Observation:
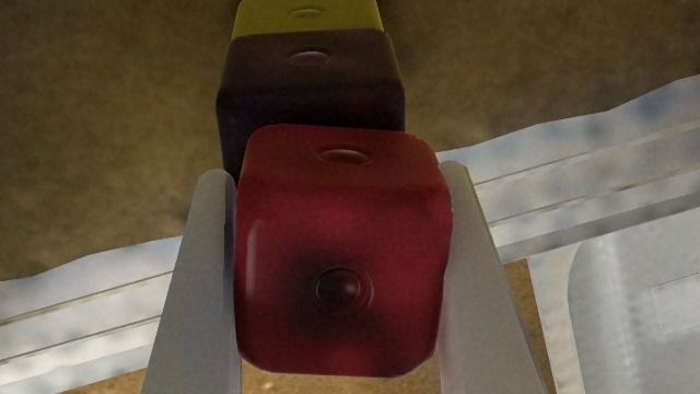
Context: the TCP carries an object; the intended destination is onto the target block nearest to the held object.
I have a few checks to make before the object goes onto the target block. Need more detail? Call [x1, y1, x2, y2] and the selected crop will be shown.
[180, 10, 560, 390]
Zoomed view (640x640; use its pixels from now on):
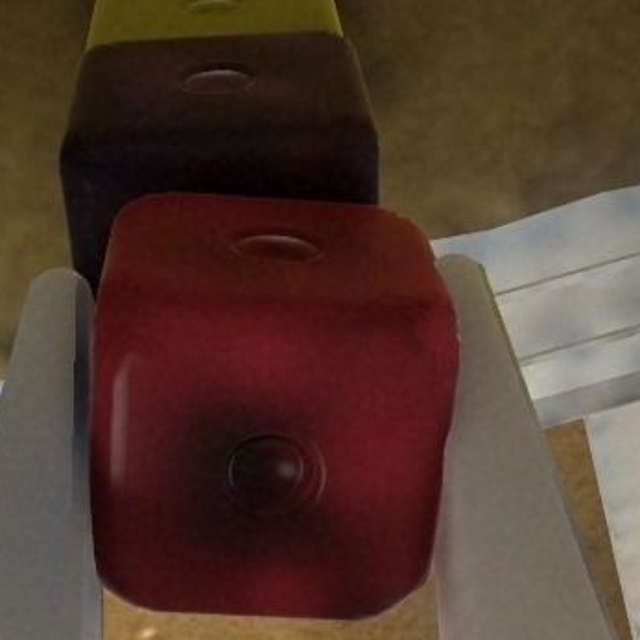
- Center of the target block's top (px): (225, 283)
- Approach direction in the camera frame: [-0.04, -0.51, 0.86]
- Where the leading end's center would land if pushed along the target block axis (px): (259, 311)
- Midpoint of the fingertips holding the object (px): (258, 294)
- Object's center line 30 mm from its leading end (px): (268, 461)
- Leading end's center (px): (259, 330)
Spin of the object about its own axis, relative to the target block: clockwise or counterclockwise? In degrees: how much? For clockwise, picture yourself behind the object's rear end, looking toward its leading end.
Clockwise, 8°
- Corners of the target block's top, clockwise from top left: (59, 154), (371, 137), (374, 397), (94, 413)
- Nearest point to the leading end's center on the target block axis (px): (225, 302)
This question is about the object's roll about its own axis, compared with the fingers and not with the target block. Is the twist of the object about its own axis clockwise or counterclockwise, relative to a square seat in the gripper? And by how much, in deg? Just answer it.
Clockwise, 6°
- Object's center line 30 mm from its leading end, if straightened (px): (266, 496)
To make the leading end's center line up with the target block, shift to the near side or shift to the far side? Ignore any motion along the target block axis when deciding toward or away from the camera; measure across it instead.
Near side
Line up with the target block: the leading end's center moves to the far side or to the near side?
Near side
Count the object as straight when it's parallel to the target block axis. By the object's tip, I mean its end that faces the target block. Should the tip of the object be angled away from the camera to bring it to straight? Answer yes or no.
no
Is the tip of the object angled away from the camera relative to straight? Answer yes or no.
yes
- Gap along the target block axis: 4 mm
